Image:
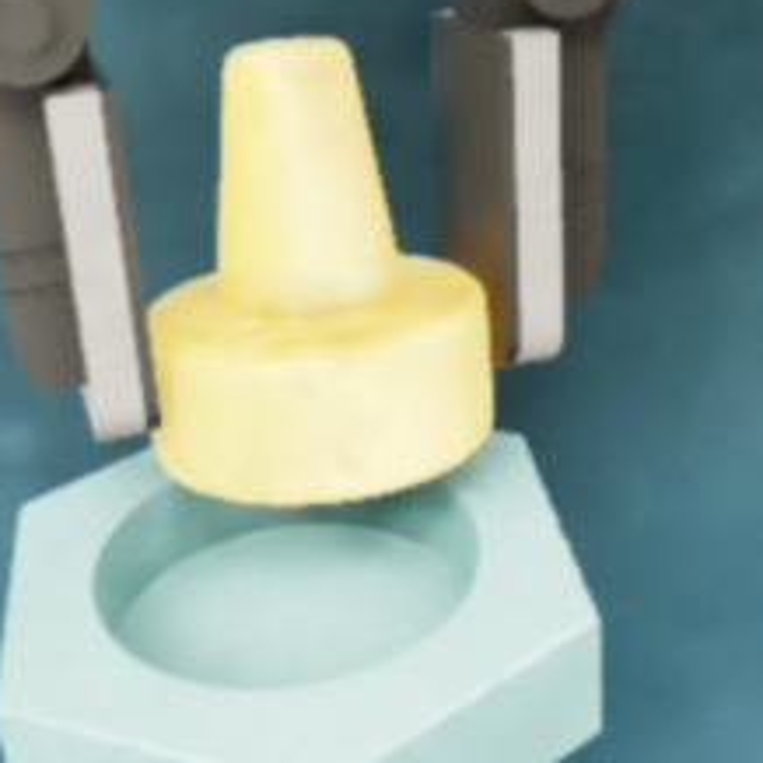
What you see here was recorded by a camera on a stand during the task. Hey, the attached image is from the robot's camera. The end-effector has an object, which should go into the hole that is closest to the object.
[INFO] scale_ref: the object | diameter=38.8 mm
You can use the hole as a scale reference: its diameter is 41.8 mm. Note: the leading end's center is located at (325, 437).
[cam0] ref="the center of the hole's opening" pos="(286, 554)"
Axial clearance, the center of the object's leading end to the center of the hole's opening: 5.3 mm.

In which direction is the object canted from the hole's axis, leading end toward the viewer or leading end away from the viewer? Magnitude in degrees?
10° toward
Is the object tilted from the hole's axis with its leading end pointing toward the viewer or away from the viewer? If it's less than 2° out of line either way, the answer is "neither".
toward
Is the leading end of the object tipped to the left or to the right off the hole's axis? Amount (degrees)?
1° left
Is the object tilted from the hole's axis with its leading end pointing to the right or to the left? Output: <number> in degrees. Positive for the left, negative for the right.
1
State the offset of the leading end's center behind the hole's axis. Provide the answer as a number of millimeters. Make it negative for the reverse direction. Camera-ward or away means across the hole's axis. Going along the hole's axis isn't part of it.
14.0
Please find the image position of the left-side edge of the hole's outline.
(92, 580)
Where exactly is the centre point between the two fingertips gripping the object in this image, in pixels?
(311, 324)
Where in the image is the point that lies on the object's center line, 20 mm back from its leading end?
(308, 271)
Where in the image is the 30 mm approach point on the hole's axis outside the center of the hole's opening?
(253, 310)
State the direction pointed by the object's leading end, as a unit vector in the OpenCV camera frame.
[0.09, 0.95, 0.30]
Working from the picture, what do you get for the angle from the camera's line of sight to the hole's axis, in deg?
53
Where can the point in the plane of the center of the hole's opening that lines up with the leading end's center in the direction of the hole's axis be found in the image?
(329, 476)
